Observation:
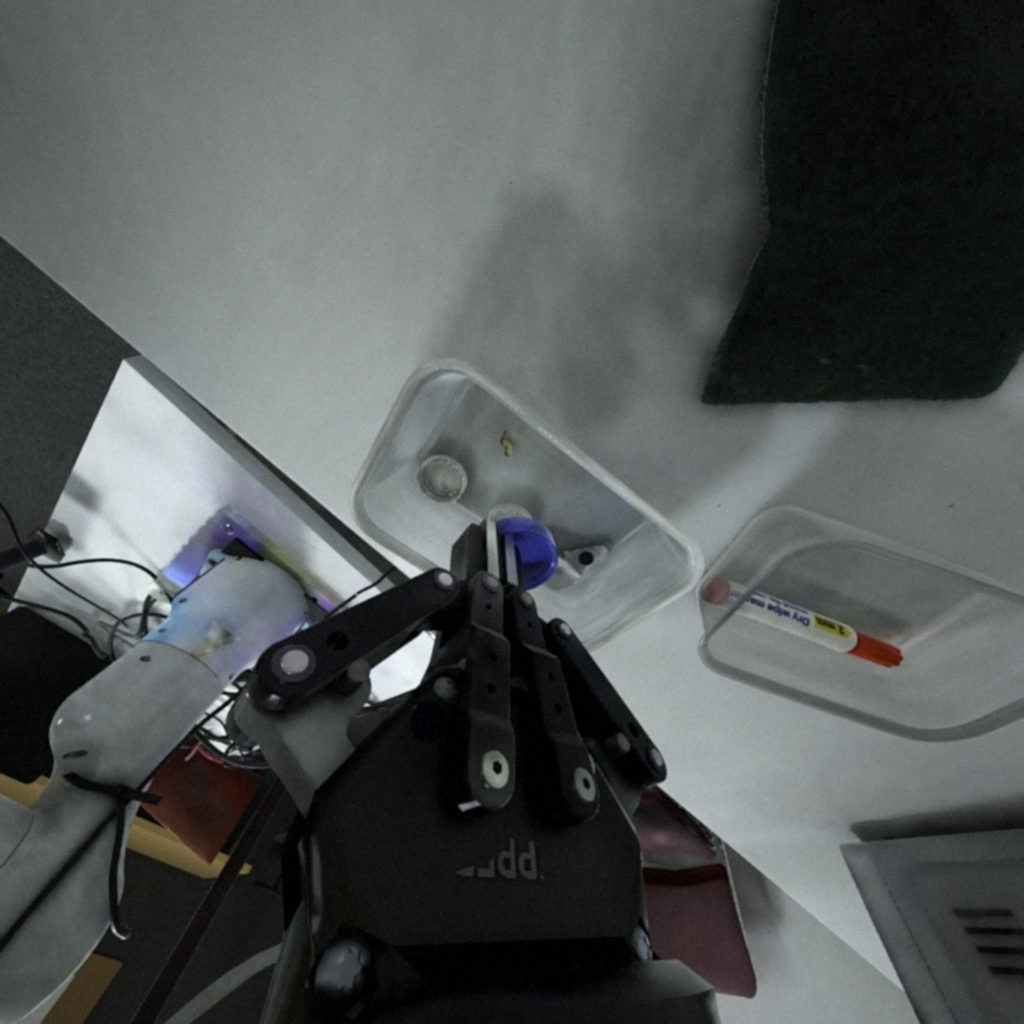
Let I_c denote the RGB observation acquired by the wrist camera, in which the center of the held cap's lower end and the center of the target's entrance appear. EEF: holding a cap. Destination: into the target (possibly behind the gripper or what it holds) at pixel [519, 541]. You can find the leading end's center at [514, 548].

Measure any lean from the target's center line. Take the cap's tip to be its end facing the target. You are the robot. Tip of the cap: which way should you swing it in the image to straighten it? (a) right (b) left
a
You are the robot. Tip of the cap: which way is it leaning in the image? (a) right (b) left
b
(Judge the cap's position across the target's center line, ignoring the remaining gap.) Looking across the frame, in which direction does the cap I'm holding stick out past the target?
To the left.
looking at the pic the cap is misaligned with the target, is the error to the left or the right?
to the left
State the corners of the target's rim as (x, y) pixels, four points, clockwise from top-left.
[433, 344], [717, 568], [571, 661], [341, 516]
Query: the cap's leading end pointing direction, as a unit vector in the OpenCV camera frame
[-0.07, -0.58, 0.81]
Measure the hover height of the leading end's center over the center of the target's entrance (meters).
0.008
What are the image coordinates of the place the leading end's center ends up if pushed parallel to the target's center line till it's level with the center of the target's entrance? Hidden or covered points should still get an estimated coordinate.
[516, 539]
